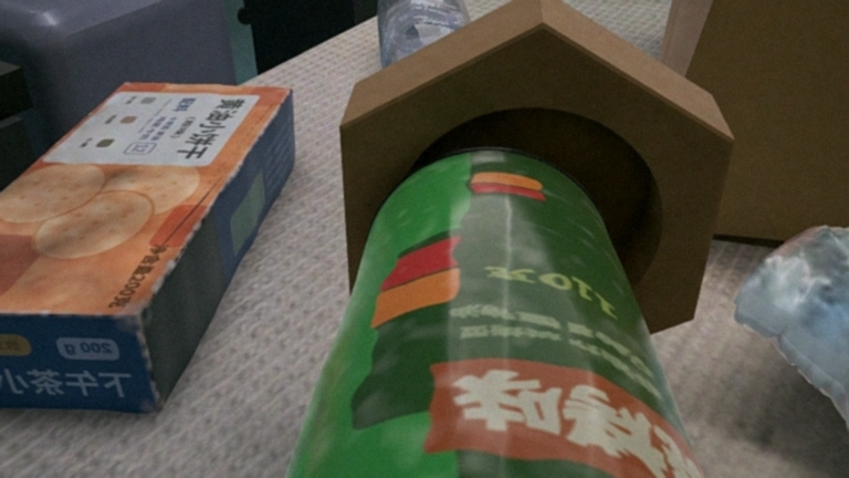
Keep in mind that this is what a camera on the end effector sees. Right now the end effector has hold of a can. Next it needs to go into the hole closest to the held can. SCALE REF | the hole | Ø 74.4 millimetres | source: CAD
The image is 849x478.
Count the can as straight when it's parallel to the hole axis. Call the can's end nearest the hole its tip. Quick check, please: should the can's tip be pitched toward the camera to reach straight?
Yes

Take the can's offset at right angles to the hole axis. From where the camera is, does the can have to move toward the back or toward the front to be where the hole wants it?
front

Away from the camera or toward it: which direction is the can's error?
Away from the camera.

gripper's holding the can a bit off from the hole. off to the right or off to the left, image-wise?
to the left
